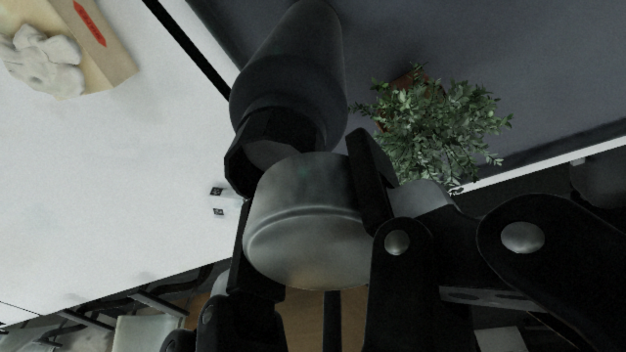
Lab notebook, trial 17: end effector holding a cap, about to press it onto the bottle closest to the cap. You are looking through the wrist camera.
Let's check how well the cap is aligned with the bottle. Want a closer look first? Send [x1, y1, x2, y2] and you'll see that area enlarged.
[200, 10, 530, 340]
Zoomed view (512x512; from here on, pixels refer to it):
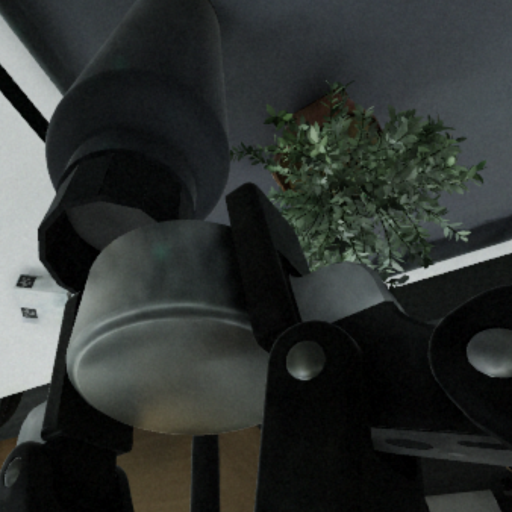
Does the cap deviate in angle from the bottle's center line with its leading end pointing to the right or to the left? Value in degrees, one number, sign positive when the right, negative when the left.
-1
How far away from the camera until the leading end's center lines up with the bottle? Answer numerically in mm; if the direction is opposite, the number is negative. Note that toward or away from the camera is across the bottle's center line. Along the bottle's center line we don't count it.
6.7
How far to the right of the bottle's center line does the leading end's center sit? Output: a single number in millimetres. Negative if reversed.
21.6
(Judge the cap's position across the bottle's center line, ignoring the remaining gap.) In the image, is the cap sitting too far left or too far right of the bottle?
Right
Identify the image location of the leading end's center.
(187, 298)
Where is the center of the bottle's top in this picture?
(112, 259)
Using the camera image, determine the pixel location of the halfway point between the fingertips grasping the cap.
(170, 257)
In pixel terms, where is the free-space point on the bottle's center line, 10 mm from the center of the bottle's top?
(105, 283)
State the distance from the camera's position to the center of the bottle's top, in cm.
11.6 cm
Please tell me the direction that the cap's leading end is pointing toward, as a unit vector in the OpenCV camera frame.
[0.05, -0.68, 0.73]
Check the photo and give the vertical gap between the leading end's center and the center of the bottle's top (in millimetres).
16.6
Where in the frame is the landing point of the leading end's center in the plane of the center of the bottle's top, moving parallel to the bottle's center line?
(190, 254)
